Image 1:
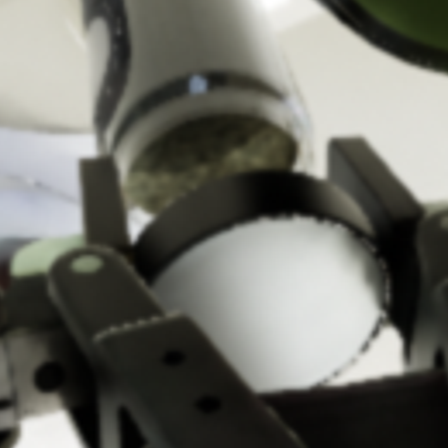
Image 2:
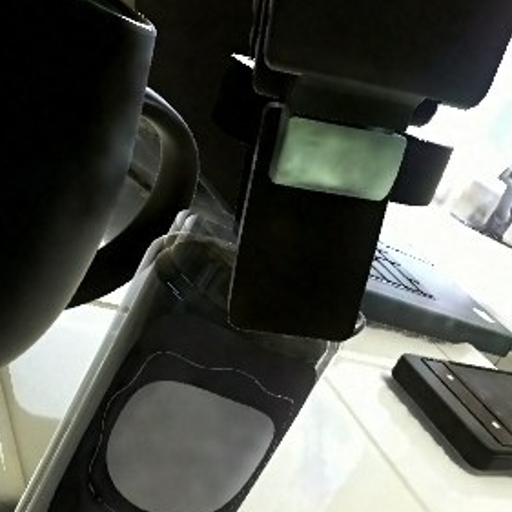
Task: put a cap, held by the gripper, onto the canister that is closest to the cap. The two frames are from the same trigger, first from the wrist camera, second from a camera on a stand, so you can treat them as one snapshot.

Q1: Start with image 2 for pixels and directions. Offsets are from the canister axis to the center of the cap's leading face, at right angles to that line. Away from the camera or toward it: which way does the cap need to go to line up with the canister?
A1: toward

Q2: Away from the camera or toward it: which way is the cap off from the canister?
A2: away

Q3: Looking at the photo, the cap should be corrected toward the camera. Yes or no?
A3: Yes

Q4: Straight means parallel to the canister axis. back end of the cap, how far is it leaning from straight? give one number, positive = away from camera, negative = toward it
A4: -2°

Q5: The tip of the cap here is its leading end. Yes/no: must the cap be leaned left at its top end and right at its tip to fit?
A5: no

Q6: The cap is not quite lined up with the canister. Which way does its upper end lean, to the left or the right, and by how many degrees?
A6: To the left, 9°
